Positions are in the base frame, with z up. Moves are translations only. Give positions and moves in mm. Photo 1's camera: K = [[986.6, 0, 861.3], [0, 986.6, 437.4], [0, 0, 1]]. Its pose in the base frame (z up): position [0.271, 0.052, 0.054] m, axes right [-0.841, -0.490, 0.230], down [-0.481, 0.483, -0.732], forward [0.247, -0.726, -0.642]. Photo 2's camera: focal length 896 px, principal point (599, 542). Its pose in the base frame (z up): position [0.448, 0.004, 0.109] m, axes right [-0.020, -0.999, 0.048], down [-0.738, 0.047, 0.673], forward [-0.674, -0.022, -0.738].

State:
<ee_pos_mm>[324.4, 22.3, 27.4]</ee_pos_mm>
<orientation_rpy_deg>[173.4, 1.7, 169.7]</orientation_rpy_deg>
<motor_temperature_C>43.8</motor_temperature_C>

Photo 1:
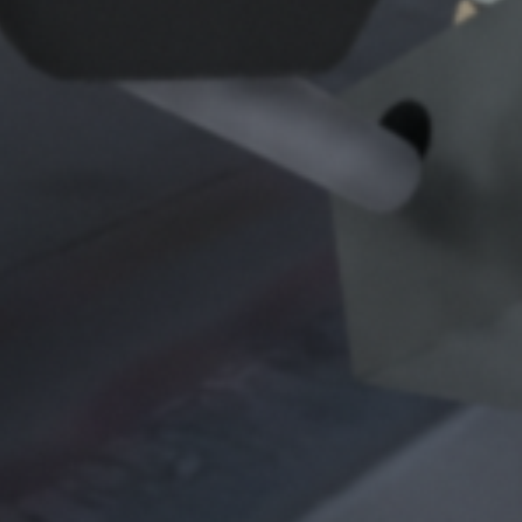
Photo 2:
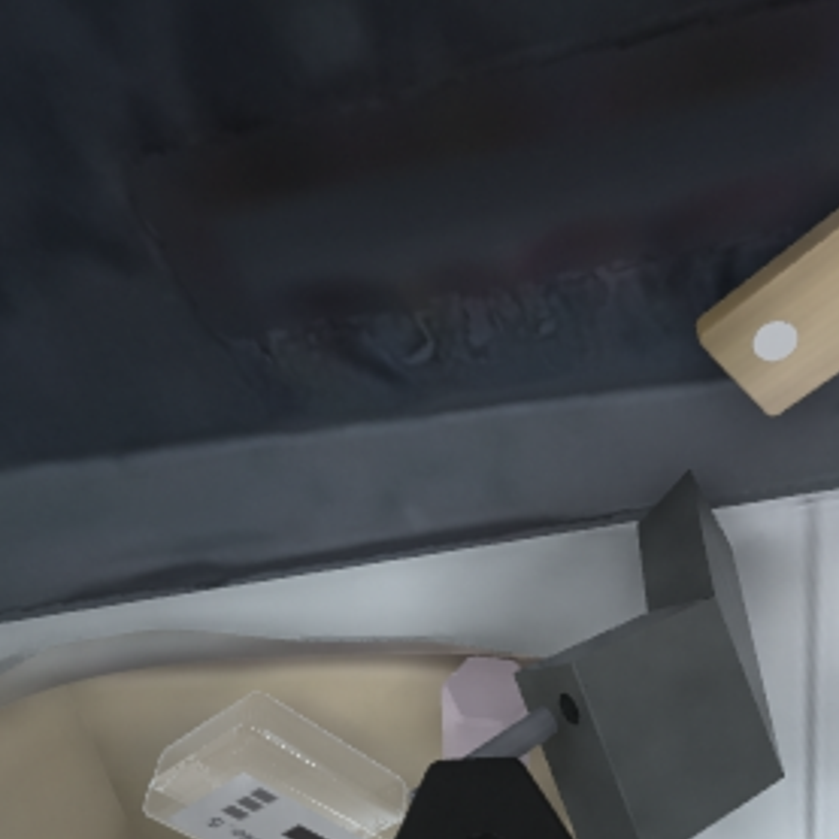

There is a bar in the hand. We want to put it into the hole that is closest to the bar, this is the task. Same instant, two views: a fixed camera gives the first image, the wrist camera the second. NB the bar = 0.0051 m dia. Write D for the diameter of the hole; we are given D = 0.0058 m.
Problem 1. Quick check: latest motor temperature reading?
43.8 C

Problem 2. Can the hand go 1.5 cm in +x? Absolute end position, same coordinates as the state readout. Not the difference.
[339.4, 22.3, 27.4]
